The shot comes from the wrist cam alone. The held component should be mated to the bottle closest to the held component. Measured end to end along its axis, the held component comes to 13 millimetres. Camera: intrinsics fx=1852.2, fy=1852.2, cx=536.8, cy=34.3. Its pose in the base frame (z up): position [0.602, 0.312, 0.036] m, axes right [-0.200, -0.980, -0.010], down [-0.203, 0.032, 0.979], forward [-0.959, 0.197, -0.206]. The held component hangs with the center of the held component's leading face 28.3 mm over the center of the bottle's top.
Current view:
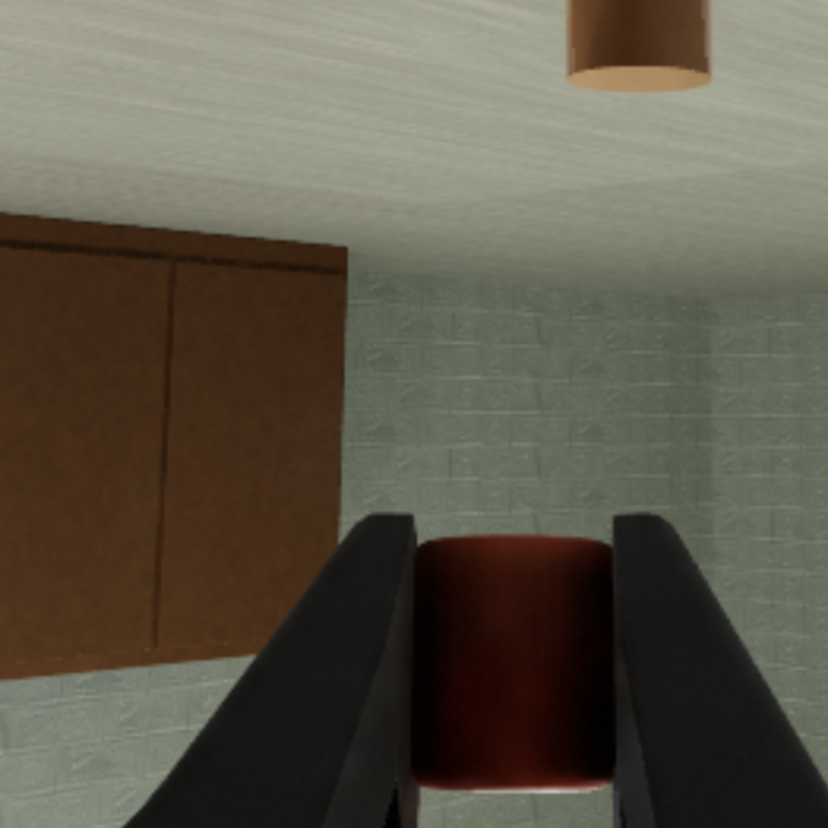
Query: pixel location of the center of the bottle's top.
[639, 80]
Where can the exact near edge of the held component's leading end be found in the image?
[511, 532]
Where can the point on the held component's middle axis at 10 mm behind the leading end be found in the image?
[513, 724]
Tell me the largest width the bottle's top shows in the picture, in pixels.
146 px
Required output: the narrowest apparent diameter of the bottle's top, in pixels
26 px
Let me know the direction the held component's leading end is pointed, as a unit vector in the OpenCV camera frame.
[0.00, -0.94, 0.35]
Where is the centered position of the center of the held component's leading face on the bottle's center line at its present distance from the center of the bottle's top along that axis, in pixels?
[639, 540]
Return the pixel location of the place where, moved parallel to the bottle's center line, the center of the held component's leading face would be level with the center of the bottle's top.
[520, 69]
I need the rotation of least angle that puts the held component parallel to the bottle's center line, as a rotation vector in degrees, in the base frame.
[-2, -8, 0]
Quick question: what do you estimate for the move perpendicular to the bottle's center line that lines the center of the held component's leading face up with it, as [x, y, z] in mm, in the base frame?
[-4.6, -6.7, 0.0]
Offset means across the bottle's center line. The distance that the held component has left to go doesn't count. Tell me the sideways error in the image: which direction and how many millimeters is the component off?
Left, 7 mm
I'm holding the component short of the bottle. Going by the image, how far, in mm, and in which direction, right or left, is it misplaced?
7 mm, left
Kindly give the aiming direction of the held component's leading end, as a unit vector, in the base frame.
[-0.15, 0.04, -0.99]
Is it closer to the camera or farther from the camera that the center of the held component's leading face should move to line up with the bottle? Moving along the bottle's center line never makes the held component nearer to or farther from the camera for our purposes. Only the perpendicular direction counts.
farther
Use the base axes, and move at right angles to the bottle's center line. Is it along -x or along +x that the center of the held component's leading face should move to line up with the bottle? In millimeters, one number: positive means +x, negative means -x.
-5
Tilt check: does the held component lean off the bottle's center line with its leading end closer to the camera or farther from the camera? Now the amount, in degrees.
farther, 9 degrees
